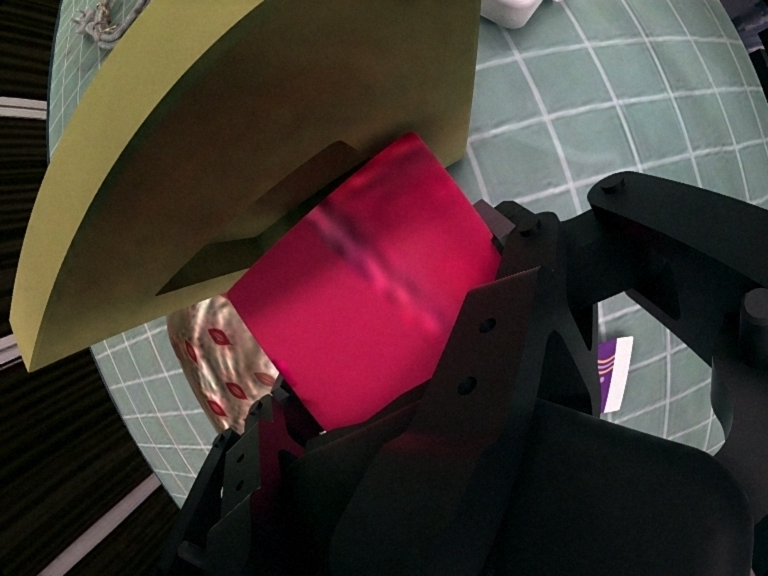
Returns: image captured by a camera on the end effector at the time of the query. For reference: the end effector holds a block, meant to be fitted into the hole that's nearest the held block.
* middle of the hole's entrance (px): (289, 224)
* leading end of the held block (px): (346, 218)
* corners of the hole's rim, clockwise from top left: (152, 297), (338, 138), (399, 177), (270, 262)
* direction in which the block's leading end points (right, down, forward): [-0.58, -0.81, -0.02]
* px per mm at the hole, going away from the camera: 0.7
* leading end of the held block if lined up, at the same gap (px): (298, 242)
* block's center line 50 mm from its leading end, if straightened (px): (416, 338)
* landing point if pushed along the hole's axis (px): (337, 201)
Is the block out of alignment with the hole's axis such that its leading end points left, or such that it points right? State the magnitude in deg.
left, 6°
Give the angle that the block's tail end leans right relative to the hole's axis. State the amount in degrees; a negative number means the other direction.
+6
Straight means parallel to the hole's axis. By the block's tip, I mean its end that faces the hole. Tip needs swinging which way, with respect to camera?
Toward the camera.
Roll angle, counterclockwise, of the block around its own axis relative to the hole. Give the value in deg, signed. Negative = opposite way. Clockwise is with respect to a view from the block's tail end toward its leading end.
0
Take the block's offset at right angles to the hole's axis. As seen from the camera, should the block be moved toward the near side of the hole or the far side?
near
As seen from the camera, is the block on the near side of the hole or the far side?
far
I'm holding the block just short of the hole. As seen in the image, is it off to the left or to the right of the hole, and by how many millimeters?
To the right, 18.4 mm
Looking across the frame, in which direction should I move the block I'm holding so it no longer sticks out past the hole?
To the left.
